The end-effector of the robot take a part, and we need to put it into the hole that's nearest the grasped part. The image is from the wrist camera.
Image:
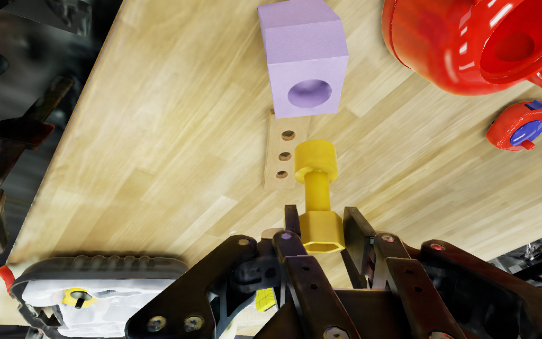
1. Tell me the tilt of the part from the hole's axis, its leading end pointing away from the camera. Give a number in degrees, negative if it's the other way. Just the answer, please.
7
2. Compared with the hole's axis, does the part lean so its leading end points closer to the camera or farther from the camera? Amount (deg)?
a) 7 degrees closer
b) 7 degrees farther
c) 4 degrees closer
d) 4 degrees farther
b
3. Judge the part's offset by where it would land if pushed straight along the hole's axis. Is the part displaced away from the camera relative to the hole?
Yes
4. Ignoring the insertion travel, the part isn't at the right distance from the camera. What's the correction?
Bring it closer to the camera.
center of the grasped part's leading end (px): (314, 151)
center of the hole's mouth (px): (309, 94)
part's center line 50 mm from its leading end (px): (318, 221)
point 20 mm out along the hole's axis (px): (312, 119)
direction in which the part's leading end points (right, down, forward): [0.03, -0.87, 0.49]
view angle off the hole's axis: 53 degrees
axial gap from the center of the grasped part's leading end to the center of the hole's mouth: 36 mm
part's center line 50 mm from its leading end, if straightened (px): (323, 223)
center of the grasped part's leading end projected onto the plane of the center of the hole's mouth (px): (309, 108)
